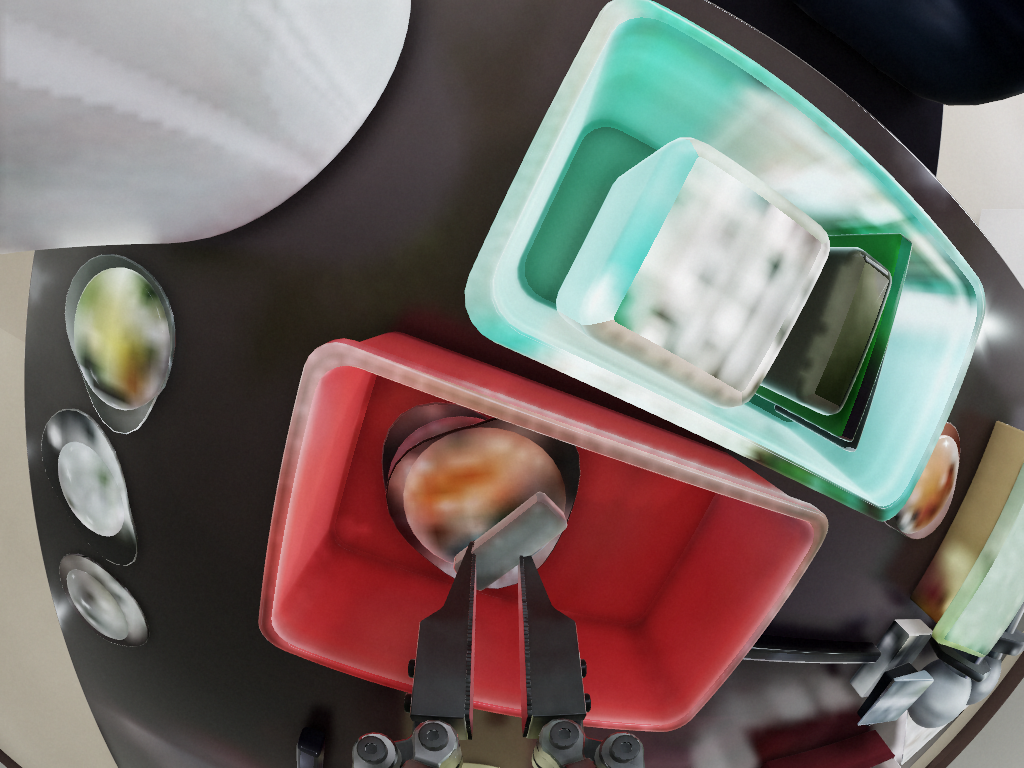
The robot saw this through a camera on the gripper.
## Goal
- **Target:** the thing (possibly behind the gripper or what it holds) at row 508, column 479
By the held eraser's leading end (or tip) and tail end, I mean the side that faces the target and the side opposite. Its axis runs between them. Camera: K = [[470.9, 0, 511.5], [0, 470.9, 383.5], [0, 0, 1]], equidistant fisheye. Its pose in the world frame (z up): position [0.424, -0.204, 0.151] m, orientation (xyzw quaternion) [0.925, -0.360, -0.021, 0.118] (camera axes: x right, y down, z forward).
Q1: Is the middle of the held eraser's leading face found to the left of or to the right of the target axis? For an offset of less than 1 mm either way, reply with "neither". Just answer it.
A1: Right
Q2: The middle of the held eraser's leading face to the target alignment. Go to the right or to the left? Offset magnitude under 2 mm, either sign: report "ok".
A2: Left
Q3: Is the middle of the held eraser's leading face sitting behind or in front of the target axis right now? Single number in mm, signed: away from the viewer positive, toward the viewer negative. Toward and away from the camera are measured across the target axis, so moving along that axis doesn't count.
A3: 2.6
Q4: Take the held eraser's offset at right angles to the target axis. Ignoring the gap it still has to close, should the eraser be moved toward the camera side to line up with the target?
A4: Yes
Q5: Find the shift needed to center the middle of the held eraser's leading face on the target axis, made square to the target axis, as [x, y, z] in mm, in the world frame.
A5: [-4.9, 7.9, 0.0]
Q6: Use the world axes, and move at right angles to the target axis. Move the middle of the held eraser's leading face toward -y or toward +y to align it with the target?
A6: +y
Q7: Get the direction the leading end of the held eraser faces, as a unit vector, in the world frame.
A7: [-0.02, -0.01, -1.00]
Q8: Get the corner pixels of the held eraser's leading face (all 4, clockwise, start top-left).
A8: (452, 555), (540, 487), (565, 513), (479, 578)
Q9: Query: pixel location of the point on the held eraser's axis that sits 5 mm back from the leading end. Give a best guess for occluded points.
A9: (509, 543)
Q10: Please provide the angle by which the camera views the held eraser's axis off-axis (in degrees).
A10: 31
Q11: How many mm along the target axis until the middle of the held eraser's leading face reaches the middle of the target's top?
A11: 13.0 mm
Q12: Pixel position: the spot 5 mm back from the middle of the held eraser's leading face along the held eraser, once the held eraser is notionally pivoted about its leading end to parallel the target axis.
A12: (509, 544)
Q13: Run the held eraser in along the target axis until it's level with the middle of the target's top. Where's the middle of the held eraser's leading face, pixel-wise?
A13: (506, 514)
